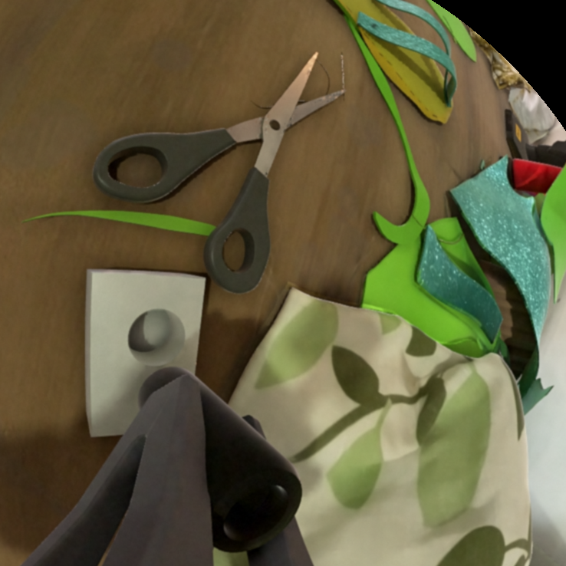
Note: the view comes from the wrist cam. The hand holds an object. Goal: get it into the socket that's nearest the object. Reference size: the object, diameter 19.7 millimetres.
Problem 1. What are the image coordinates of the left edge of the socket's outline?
[127, 341]

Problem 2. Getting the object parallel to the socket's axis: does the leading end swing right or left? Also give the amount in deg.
2 degrees left

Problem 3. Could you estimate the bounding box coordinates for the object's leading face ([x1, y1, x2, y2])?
[137, 365, 198, 424]

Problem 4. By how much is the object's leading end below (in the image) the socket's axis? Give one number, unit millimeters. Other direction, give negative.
12

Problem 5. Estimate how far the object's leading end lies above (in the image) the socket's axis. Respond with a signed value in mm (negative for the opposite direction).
-12

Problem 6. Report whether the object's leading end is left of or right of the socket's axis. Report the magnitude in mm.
3 mm left

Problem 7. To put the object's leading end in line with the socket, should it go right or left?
Right

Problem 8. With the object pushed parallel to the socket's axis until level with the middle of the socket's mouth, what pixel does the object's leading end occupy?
[149, 369]

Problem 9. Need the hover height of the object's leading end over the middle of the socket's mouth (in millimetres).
24

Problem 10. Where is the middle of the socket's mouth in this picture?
[157, 338]

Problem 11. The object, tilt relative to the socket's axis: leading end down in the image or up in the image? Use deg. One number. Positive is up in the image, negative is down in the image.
-4

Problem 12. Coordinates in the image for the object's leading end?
[168, 396]
